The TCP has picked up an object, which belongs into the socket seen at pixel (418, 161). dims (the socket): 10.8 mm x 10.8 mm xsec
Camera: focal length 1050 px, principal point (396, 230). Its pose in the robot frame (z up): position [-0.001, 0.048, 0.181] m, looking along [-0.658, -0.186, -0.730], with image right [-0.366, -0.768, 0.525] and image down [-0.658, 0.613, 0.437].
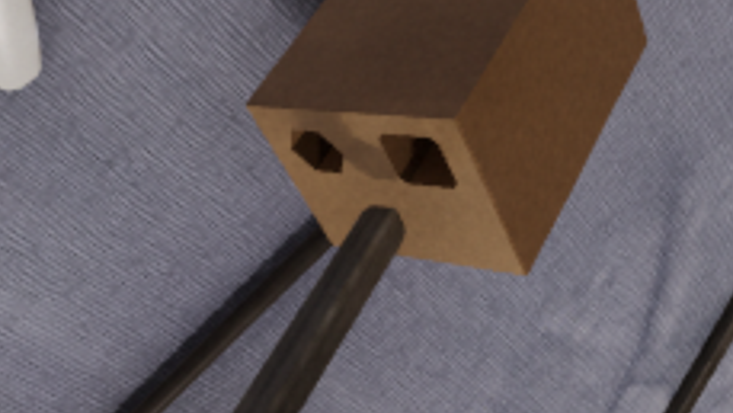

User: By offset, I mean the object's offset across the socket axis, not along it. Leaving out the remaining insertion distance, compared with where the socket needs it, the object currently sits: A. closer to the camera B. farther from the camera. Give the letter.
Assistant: B

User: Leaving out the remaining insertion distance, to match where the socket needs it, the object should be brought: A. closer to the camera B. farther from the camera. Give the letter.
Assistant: A

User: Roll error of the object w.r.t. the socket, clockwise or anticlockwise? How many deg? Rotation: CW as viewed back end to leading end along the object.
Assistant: Can't tell exactly from this view: probably between 22° clockwise and 12° anticlockwise. A closer look or another angle would help.

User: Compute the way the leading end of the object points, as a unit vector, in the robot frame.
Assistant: [-0.09, -0.86, -0.51]

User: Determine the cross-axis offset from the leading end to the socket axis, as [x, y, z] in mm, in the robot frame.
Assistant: [5.7, -1.9, 3.8]

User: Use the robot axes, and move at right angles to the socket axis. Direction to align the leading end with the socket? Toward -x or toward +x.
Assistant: +x

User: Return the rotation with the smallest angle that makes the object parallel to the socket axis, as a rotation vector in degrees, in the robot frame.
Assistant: [-4, -2, 5]

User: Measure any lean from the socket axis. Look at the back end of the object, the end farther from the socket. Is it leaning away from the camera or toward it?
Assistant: Toward it

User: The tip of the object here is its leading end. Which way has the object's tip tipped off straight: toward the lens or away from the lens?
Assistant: Away from the lens, by 7°.
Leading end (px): (389, 215)
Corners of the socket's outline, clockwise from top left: (375, 133), (435, 137), (460, 189), (401, 183)
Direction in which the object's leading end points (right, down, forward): [0.42, -0.69, 0.59]
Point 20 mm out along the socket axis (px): (354, 263)
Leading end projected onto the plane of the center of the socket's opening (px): (408, 185)
